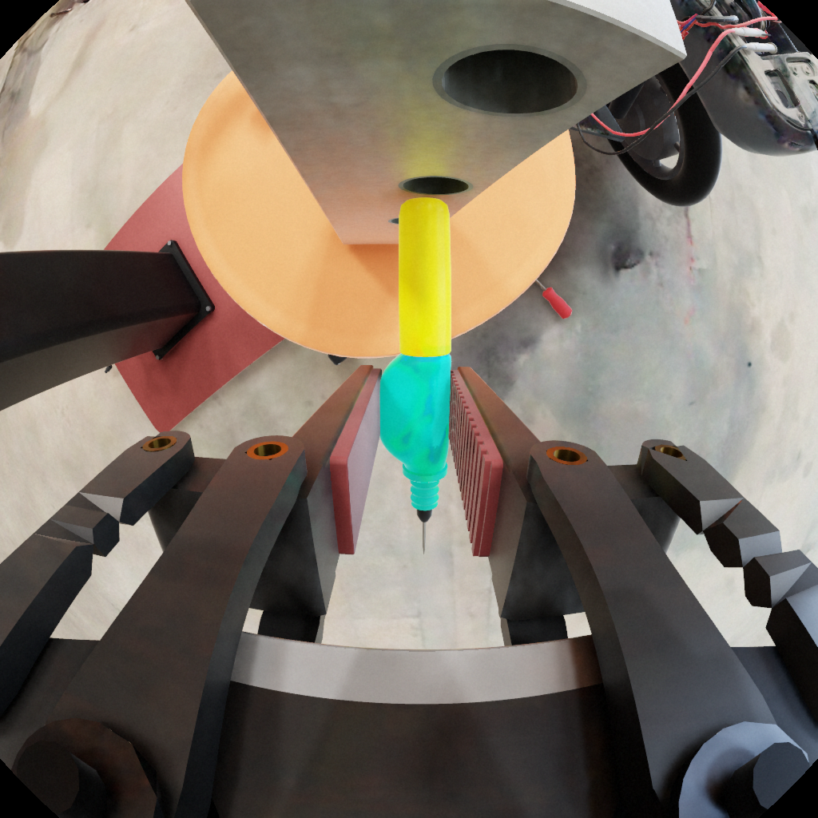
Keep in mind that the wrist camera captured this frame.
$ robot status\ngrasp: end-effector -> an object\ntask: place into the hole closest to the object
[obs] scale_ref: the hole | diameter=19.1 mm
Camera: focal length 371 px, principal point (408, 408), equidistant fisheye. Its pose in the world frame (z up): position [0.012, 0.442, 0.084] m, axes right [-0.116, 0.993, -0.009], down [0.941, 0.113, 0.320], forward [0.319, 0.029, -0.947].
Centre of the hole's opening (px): (435, 186)
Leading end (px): (424, 199)
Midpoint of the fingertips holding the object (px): (414, 400)
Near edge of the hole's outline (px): (436, 177)
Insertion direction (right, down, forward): [0.01, -0.95, -0.32]
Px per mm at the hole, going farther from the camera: 0.9
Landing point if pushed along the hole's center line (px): (424, 192)
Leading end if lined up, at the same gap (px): (435, 194)
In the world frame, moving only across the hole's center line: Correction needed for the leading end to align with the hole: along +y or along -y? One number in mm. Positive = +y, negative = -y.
+3.1
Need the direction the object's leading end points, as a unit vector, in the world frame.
[-0.99, -0.13, 0.01]
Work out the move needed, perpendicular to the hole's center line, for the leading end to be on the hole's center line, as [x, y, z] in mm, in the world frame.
[-0.3, 3.1, 7.2]
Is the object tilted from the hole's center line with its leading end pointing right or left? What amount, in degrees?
1° left
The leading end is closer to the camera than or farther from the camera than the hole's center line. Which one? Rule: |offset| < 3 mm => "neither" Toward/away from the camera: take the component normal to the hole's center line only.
Farther
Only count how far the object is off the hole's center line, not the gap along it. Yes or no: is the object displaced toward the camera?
No
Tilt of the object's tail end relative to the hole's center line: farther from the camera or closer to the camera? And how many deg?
1° farther
